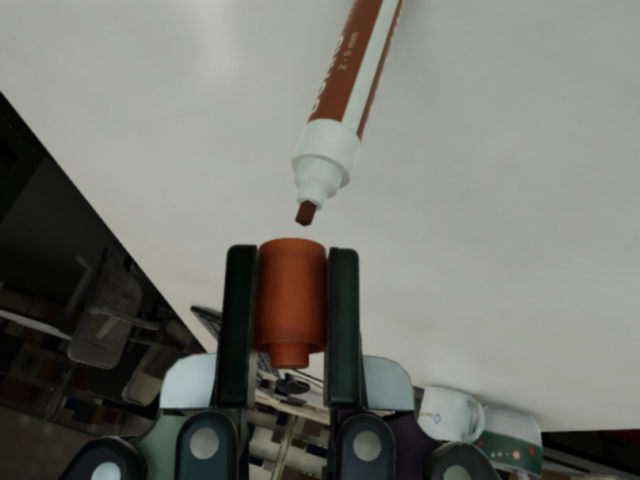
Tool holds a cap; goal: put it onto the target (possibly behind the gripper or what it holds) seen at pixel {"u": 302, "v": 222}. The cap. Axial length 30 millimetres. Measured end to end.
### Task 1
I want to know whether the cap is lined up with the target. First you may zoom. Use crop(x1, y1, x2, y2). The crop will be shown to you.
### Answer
crop(200, 170, 380, 350)
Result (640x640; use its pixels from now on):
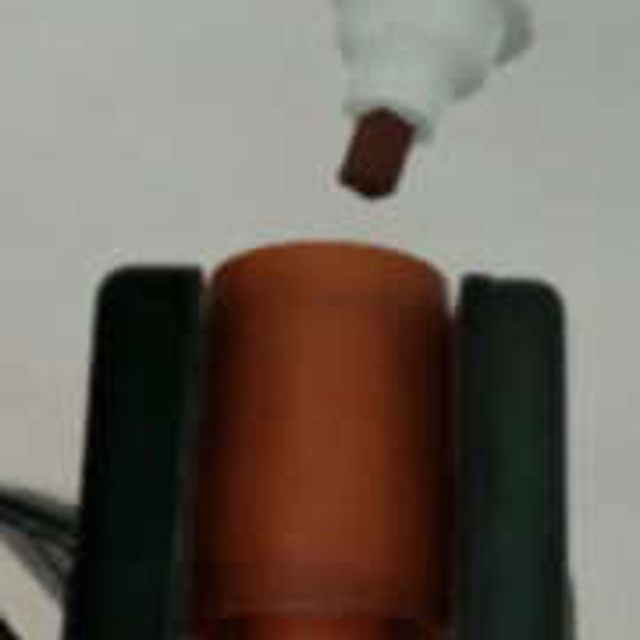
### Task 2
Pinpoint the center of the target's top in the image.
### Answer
(365,188)
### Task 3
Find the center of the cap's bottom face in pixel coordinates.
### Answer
(329,286)
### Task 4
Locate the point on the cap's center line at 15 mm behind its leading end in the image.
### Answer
(324,482)
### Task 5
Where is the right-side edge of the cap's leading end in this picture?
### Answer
(448,294)
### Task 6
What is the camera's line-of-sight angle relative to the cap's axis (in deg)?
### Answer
68.7
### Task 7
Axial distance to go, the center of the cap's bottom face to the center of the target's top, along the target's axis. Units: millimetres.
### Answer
8.5 mm
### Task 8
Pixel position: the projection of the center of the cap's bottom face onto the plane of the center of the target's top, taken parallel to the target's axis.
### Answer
(362,189)
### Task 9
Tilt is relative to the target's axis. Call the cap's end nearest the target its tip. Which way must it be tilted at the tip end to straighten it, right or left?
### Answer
right
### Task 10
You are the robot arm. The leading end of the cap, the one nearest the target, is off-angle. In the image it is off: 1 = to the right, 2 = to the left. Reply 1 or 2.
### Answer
2
